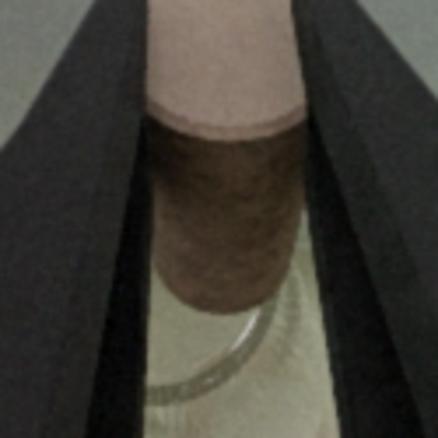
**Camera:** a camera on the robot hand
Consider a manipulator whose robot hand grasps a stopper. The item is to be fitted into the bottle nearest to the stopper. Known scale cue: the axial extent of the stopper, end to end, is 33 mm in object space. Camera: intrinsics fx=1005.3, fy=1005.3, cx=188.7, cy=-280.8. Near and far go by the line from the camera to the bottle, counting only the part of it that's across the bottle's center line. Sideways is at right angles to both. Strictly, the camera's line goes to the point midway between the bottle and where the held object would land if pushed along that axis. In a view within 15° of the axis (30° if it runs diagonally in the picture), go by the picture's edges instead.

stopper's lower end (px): [221, 250]
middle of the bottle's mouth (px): [168, 273]
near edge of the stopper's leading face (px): [257, 312]
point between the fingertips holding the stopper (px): [219, 1]
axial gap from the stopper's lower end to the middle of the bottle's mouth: 2.5 mm
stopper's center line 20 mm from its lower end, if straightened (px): [171, 157]

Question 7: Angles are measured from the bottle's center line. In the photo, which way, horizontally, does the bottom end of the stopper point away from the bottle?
Left

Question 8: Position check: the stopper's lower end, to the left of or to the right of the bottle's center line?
right
